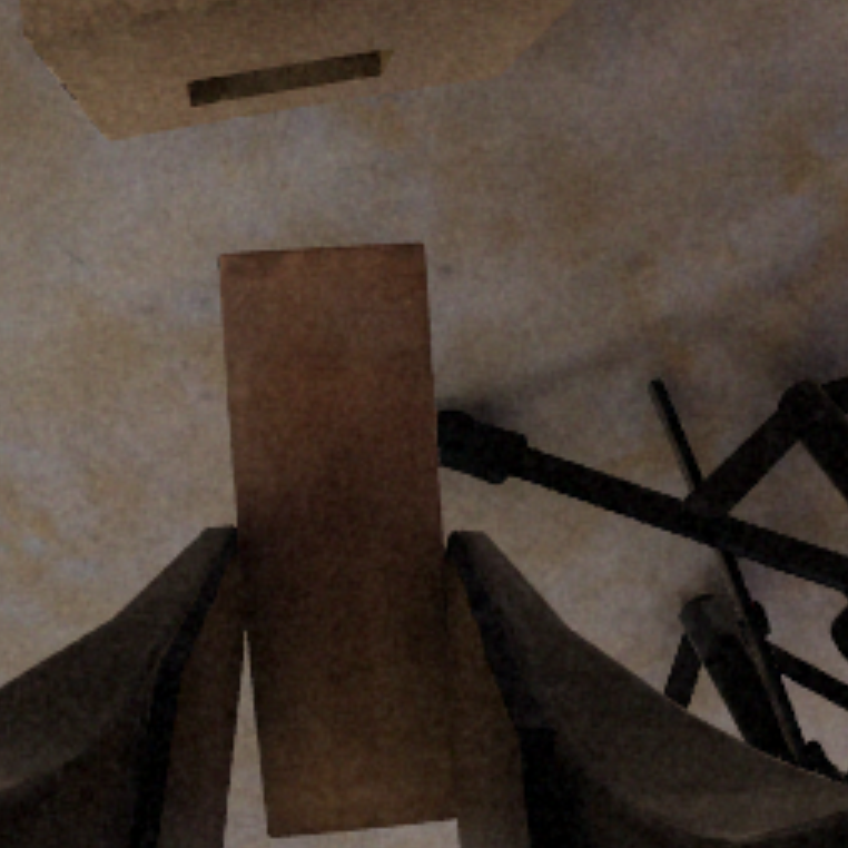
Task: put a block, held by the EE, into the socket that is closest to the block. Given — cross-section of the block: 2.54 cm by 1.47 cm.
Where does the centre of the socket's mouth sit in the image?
(288, 78)
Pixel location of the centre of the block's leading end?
(319, 250)
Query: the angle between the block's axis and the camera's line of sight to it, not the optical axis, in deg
87°
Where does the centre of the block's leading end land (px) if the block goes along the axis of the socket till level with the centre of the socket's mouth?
(288, 80)
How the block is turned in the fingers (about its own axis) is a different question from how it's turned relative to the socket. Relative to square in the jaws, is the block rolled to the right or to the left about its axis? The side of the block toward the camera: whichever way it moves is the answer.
right
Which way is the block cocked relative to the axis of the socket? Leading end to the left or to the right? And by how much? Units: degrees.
right, 7°
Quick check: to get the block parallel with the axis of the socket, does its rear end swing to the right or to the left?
right
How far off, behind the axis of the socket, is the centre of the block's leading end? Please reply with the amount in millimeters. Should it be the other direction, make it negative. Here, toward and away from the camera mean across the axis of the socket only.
+1.6
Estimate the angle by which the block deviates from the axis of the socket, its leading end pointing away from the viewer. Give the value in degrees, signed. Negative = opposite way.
0
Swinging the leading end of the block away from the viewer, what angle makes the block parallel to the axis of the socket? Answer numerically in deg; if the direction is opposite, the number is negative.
0
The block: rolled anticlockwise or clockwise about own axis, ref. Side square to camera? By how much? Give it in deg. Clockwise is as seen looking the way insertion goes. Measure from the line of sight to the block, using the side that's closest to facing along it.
clockwise, 3°
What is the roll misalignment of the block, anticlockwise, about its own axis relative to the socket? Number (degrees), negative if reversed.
0
